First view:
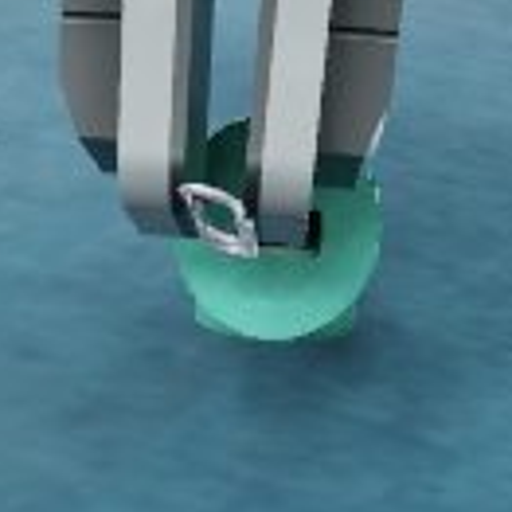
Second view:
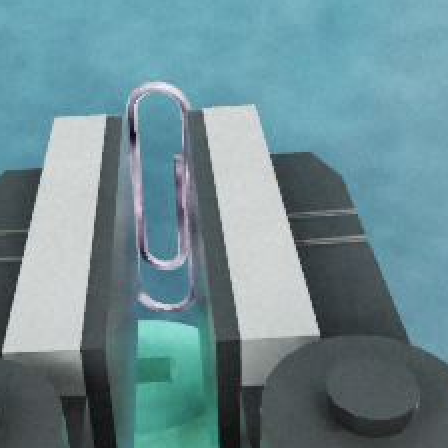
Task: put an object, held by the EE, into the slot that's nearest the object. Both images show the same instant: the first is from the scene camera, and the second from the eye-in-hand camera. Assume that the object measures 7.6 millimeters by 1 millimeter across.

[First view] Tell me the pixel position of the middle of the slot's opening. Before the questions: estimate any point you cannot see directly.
(275, 231)
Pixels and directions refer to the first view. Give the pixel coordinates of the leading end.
(229, 249)
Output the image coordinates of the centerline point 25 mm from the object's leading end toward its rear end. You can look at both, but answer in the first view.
(215, 202)
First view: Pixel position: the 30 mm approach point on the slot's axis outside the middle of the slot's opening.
(269, 245)
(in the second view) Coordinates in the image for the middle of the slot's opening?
(124, 371)
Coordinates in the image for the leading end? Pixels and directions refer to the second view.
(167, 312)
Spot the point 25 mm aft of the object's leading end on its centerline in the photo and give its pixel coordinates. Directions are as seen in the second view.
(154, 117)
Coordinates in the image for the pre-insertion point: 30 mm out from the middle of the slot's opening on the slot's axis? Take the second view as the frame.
(100, 119)
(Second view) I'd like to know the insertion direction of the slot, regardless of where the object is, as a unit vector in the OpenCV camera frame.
[0.07, 0.93, 0.35]
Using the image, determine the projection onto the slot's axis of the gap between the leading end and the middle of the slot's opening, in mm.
6.3 mm
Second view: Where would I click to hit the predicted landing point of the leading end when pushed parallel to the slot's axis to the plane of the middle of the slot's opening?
(170, 359)
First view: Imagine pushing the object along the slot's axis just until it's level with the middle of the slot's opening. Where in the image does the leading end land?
(232, 246)
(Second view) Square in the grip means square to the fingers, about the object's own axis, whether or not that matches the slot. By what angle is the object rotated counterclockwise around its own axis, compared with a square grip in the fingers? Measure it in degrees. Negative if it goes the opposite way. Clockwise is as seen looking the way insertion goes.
-12
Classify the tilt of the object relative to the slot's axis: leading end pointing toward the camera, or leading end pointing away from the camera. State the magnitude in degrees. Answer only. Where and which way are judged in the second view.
Away, 13 degrees
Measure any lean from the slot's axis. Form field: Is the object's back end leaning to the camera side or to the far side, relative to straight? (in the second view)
The back end leans 13° to the camera side.
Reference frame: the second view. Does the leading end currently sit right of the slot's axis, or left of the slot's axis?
Right
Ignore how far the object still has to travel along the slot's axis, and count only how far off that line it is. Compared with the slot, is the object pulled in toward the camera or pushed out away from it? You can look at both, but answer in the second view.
Pushed out
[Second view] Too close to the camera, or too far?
Too far.
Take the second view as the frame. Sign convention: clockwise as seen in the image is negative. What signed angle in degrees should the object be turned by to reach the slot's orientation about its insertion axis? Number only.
13
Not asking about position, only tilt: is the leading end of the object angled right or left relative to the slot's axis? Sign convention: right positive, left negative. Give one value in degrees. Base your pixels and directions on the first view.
0
